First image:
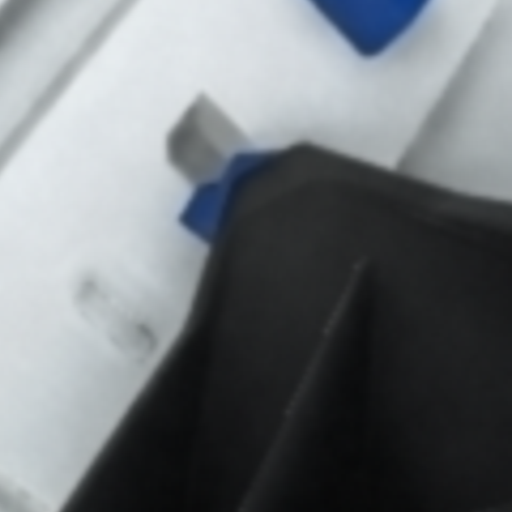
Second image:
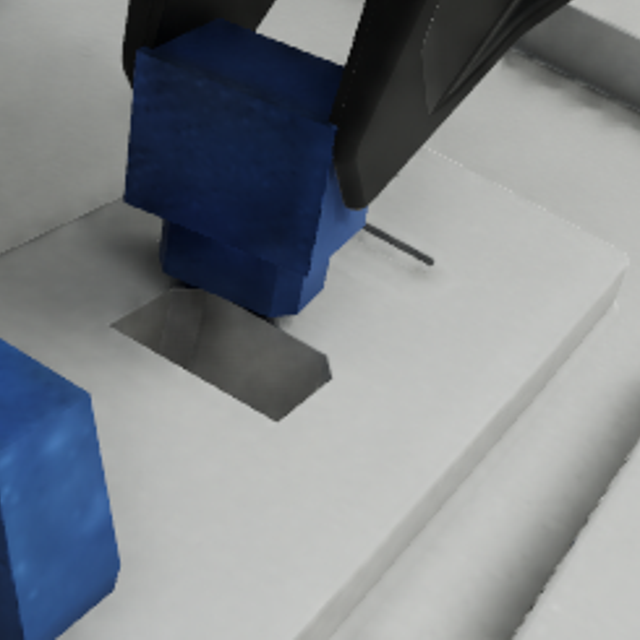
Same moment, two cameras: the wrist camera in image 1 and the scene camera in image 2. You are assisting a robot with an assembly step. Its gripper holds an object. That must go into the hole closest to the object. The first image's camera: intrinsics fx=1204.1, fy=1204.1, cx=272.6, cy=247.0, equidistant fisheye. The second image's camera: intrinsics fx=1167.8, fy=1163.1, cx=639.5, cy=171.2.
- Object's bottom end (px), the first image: (229, 230)
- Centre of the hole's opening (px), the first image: (226, 165)
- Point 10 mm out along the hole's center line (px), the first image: (266, 163)
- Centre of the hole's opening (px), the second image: (230, 345)
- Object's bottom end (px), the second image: (236, 277)
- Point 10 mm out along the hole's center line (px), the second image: (249, 267)
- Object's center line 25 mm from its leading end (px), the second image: (267, 74)
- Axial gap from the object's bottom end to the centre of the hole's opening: 0.16 cm
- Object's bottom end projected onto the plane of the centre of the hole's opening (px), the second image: (233, 289)
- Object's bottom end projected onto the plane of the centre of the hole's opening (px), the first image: (223, 229)
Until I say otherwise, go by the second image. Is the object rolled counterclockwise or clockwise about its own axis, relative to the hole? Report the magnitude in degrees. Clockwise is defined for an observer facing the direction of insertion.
Counterclockwise, 5 deg
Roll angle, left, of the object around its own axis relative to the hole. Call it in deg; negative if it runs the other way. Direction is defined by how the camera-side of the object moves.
-5
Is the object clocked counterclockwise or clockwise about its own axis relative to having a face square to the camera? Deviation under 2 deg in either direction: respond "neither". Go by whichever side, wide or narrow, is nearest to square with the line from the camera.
Clockwise
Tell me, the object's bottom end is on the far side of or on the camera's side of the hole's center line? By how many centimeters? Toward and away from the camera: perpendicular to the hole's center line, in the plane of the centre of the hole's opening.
Far side, 0.93 cm
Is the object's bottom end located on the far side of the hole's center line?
Yes
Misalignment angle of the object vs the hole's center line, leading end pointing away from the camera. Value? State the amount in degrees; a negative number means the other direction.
1
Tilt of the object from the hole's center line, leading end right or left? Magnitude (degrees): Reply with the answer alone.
Right, 4 deg
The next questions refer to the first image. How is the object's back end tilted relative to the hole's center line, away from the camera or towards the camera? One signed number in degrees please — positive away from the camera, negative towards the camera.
4
